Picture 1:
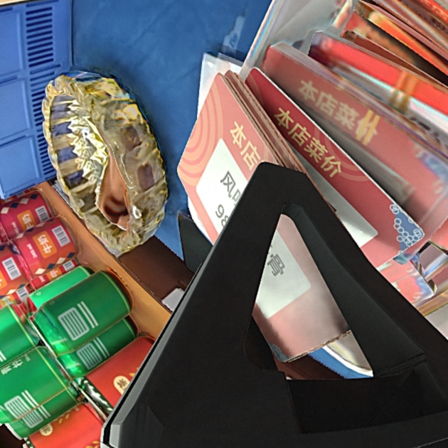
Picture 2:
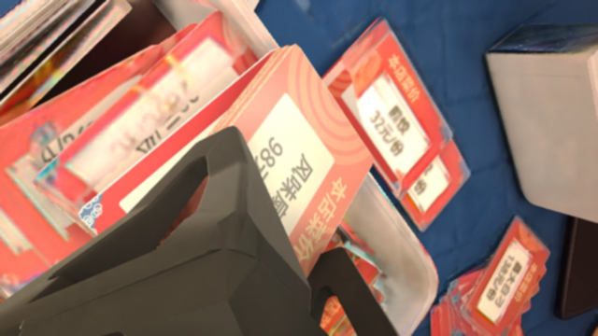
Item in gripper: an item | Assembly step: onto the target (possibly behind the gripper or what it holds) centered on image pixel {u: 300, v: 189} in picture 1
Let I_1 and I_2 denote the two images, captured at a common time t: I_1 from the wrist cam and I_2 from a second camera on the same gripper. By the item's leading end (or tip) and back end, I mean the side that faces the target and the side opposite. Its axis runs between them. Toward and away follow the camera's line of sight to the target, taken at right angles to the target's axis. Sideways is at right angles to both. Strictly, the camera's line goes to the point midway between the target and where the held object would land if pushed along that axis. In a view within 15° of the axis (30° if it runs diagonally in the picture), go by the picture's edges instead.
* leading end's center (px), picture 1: (267,220)
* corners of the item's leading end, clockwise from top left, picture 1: (236,69), (397,300), (296,354), (191,167)
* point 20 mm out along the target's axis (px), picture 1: (271,214)
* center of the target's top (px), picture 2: (227,181)
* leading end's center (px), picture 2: (258,202)
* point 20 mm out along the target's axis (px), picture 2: (252,195)
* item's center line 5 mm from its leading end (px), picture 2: (268,202)
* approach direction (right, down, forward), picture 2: [-0.52, -0.21, 0.83]
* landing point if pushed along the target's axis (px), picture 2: (227,184)
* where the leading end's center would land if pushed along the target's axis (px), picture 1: (302,189)

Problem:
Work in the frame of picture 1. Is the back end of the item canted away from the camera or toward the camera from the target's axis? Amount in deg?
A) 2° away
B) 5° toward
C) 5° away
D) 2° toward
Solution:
A

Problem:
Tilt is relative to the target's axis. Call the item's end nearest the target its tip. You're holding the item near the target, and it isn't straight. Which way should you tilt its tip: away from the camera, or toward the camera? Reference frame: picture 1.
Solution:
away

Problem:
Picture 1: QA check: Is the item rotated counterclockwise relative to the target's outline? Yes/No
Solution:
Yes

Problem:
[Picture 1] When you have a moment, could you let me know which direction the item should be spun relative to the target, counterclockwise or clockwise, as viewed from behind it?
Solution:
Clockwise

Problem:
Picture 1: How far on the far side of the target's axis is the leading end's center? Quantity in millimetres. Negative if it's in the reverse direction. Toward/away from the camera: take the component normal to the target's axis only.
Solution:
-1.2

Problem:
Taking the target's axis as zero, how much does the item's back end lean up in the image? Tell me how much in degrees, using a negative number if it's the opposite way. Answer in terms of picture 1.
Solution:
+18

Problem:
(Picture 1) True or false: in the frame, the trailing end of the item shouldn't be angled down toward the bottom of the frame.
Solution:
False

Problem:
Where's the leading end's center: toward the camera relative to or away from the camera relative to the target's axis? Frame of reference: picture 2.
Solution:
away
